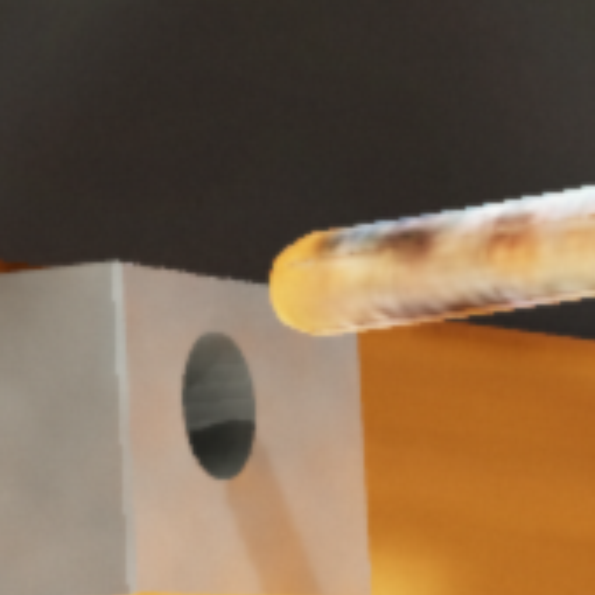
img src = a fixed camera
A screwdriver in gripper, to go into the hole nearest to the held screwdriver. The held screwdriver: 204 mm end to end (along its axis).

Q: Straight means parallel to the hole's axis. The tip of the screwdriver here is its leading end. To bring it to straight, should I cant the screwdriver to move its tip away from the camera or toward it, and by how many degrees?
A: Tip toward the camera, 10.6°
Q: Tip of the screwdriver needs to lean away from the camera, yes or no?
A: No
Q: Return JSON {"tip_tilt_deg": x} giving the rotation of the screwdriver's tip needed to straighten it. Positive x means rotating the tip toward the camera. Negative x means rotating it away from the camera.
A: {"tip_tilt_deg": 10.6}
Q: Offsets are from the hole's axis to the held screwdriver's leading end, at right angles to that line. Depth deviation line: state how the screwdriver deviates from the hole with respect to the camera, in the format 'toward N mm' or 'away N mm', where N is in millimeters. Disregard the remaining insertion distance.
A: toward 7.0 mm
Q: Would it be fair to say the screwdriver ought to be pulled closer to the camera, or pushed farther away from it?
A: pushed
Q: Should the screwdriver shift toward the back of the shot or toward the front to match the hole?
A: Toward the back
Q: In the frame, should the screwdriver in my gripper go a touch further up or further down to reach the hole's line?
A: down
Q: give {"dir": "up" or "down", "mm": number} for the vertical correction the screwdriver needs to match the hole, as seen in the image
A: {"dir": "down", "mm": 7.1}
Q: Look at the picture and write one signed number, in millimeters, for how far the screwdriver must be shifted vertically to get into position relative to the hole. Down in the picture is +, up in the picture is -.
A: +7.1 mm
